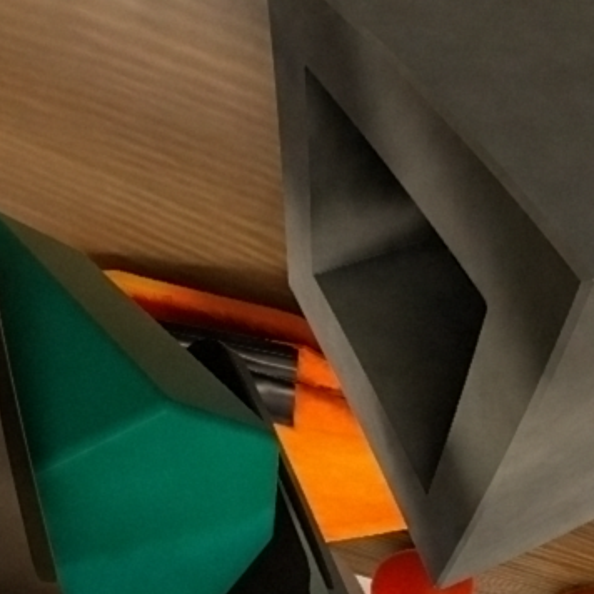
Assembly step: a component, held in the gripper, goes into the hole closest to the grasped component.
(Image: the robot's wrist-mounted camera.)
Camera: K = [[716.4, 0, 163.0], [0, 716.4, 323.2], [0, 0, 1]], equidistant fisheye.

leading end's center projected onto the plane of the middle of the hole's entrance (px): (383, 312)
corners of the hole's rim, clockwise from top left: (304, 63), (488, 304), (426, 496), (311, 273)
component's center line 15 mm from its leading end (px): (52, 437)
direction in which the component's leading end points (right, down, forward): [0.85, -0.37, 0.38]
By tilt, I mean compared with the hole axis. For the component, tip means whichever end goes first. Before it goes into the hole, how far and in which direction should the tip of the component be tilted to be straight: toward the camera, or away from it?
20° toward the camera
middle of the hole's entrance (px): (373, 284)
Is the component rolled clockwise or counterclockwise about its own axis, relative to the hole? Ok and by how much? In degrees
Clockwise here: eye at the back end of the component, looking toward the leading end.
counterclockwise, 10°
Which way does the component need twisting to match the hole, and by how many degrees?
Clockwise, 10°
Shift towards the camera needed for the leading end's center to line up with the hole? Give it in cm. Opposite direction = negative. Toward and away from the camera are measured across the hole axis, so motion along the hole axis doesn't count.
-0.03
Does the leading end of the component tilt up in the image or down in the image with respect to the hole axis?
up
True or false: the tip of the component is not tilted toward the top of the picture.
False
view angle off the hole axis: 71°
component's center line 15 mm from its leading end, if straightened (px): (44, 420)
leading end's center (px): (169, 381)
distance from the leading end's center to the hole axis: 0.36 cm
